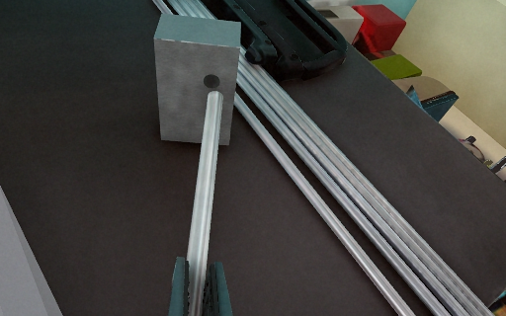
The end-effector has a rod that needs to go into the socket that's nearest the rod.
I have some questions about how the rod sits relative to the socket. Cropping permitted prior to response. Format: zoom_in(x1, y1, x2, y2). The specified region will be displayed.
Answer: zoom_in(160, 50, 260, 150)
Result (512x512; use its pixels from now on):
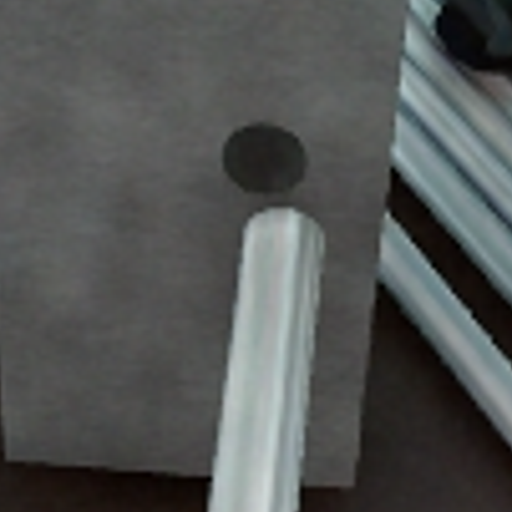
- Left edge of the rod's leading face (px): (245, 231)
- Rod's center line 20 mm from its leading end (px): (272, 339)
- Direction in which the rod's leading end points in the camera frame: [0.03, -0.82, 0.57]
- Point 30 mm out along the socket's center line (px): (250, 286)
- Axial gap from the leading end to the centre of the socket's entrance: 17.1 mm
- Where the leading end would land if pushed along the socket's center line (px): (290, 166)
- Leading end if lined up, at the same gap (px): (257, 229)
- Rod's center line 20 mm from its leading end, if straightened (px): (276, 325)
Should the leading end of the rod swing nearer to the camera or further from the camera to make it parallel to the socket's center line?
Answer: Further
